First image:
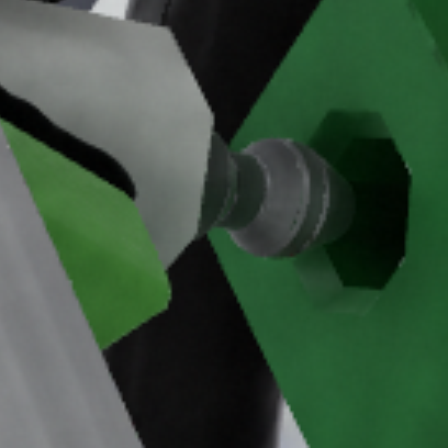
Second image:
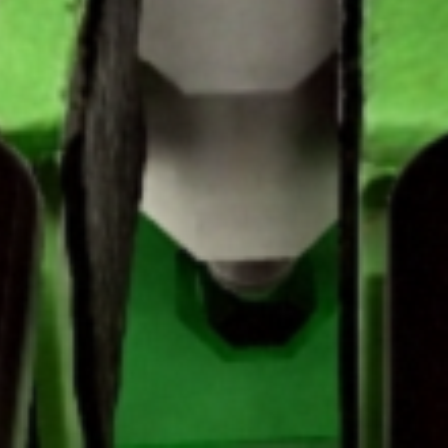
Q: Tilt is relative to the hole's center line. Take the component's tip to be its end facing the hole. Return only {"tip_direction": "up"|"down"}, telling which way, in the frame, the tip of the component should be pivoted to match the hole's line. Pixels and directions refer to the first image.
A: {"tip_direction": "up"}
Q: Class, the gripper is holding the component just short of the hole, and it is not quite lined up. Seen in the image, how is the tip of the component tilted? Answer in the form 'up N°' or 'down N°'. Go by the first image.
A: down 5°
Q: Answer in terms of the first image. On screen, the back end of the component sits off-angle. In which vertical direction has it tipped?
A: Up
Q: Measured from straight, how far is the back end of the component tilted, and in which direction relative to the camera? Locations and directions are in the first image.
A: 8°, toward the camera
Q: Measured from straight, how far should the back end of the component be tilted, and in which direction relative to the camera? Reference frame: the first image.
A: 8°, away from the camera
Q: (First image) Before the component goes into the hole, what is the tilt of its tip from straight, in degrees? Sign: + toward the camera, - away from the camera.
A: -8°
